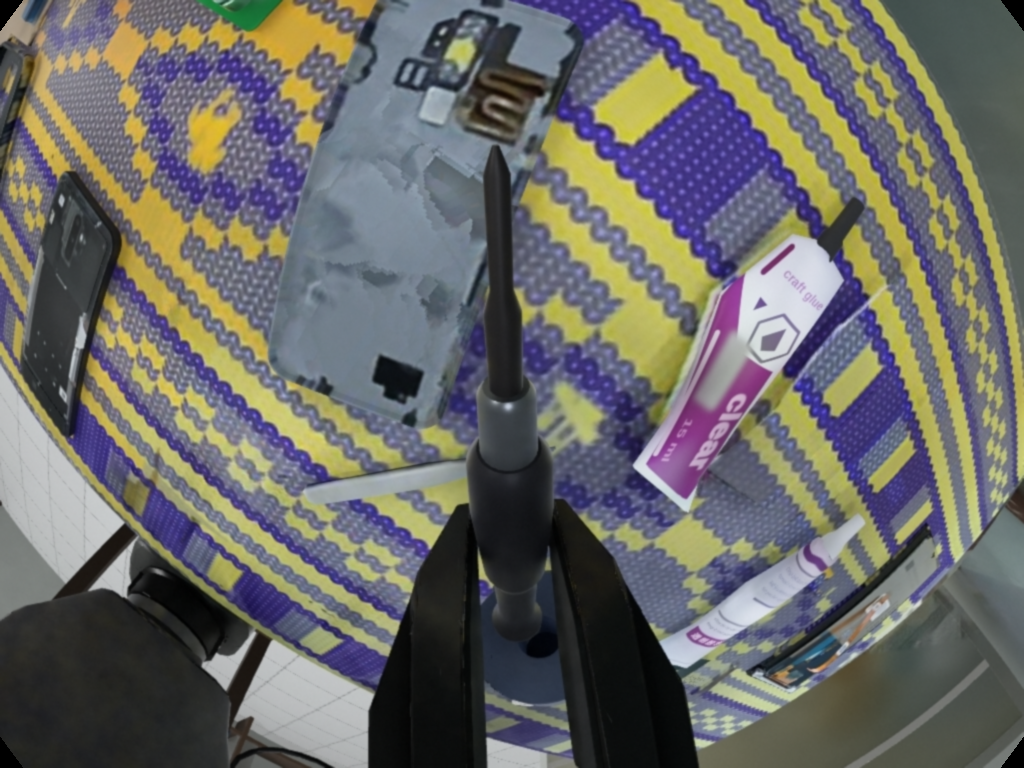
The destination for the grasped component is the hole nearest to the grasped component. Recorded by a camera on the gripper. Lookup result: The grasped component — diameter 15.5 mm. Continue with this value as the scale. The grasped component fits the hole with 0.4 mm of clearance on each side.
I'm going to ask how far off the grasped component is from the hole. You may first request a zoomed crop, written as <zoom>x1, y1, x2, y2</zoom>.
<zoom>450, 540, 580, 670</zoom>
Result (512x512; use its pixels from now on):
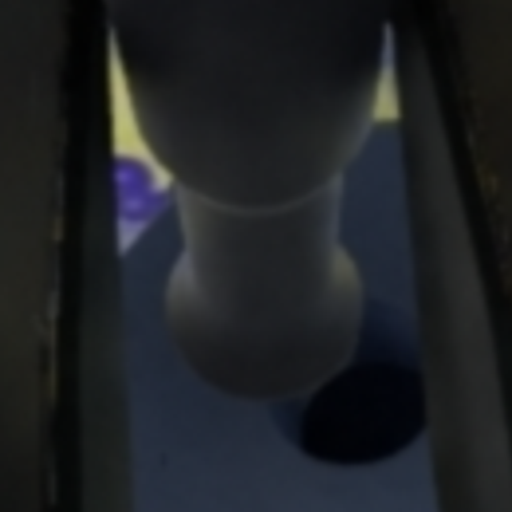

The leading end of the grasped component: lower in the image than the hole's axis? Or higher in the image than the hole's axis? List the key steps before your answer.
Leading end at (265, 313), hole at (352, 380)
Gap along the axis ≈ 21.2 mm
Pushed straight in, it lands at (294, 362)
Its miss has a component of 21.0 px toward the top of the picture
Scale that way ≈ 10.2 px/mm
Offset = 21.0 / 10.2 = 2.1 mm
So: higher

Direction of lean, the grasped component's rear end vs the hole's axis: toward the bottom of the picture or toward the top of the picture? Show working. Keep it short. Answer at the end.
Leading end at (265, 313)
50 mm back along its center line: (253, 86)
If it were straight, that would be at (150, 113)
The difference has a component of 24.7 px toward the top of the picture
At about 16.72 px/mm, that's 24.7 / 16.72 = 1.5 mm
Its rear end leans asin(1.5 / 50) = 2° that way, so its leading end points toward the bottom of the picture
So: up

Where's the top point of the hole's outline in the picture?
(350, 297)

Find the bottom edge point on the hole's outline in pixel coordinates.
(354, 465)

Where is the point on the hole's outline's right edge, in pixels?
(443, 375)

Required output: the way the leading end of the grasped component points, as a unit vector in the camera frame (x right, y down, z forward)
[0.02, 0.72, 0.69]

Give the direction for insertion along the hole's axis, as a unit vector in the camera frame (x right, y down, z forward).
[0.14, 0.69, 0.71]

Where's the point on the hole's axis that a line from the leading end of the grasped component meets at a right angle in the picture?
(331, 334)
